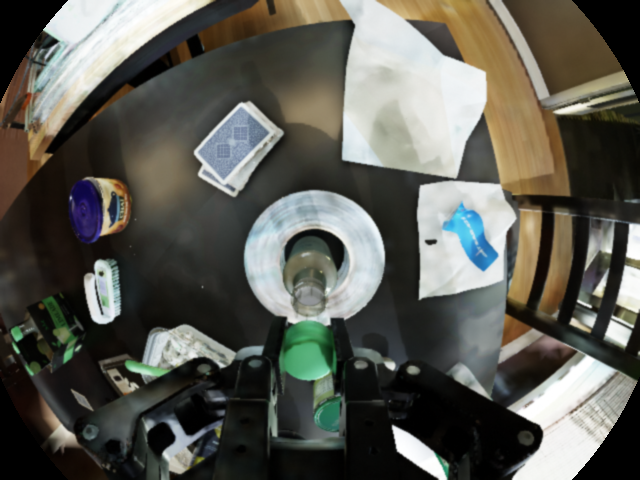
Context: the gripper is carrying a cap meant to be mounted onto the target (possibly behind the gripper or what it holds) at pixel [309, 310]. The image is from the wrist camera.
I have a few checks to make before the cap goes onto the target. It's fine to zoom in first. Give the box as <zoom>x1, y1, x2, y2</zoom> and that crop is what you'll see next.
<zoom>240, 280, 350, 390</zoom>
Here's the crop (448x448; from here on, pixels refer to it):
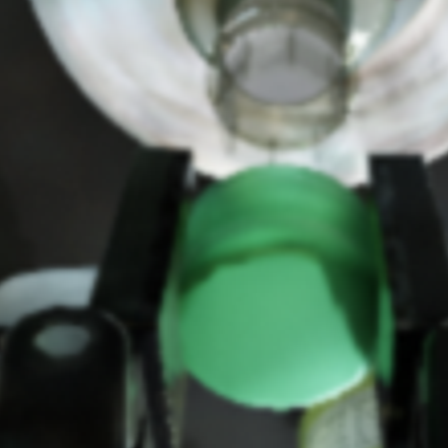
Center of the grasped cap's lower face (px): [279, 245]
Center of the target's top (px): [281, 124]
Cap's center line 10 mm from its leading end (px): [279, 290]
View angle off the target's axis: 26°
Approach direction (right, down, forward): [-0.03, -0.16, 0.99]
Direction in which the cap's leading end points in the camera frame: [-0.04, -0.17, 0.98]
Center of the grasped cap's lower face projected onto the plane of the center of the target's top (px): [281, 158]
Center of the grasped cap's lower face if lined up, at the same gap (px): [278, 208]
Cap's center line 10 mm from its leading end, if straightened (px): [278, 290]
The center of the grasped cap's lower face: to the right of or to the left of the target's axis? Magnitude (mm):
0.2 mm right
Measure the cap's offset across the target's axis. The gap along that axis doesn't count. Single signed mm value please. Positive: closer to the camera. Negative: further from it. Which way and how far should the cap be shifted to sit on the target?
5.8
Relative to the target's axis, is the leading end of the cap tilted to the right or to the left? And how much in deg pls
1° left
